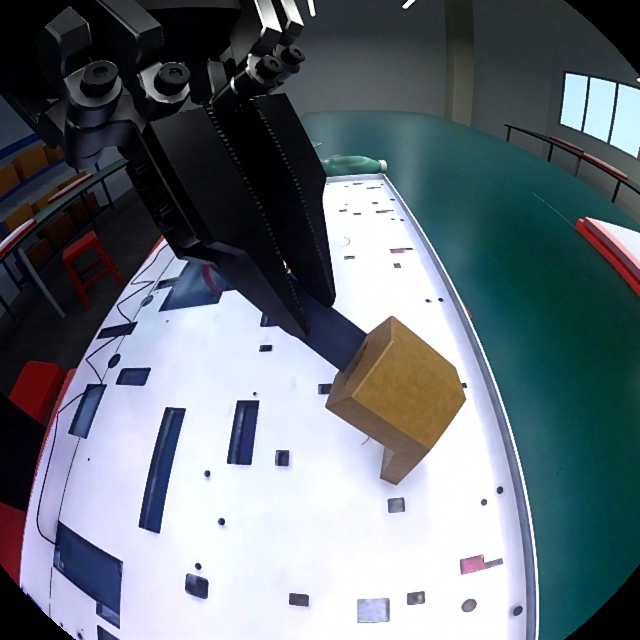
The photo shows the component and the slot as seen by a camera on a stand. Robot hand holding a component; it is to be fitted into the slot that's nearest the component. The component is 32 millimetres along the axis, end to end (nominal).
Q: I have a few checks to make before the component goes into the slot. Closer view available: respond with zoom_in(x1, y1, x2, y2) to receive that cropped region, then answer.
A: zoom_in(270, 280, 410, 420)
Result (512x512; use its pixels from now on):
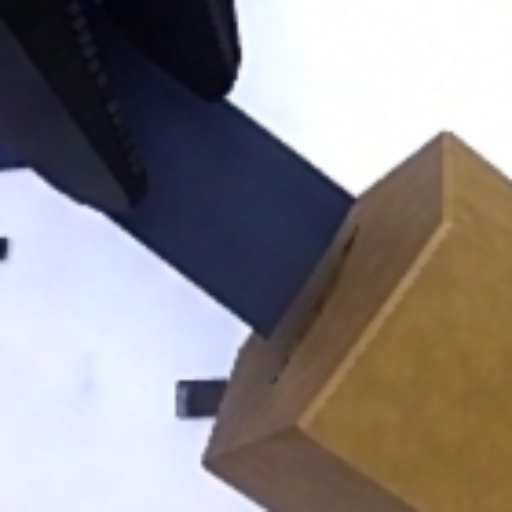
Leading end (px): (318, 263)
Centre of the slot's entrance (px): (324, 296)
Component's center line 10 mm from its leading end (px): (216, 185)
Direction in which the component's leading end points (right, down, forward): [0.79, 0.61, -0.06]
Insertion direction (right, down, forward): [0.80, 0.60, 0.05]
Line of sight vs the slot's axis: 76 degrees
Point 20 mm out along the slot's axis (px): (118, 143)
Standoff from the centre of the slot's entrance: 2 mm
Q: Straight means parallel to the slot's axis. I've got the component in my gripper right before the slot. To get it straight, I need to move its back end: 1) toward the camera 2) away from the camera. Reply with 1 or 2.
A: 1
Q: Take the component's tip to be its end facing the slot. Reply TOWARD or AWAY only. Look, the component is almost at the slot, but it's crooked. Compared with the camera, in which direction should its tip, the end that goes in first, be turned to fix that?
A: AWAY
